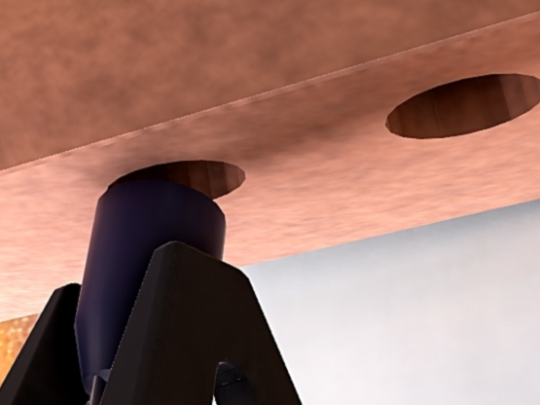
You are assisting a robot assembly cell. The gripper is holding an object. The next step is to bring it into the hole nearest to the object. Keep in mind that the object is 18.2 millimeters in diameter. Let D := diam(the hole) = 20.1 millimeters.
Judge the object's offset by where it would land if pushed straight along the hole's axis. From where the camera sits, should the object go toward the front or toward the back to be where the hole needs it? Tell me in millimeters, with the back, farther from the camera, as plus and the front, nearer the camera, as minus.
+2.4 mm
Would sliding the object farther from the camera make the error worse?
No
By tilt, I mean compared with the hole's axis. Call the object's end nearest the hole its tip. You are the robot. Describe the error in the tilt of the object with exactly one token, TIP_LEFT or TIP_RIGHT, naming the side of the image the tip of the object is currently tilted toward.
TIP_RIGHT
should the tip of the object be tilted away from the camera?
no
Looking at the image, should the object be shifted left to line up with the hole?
No
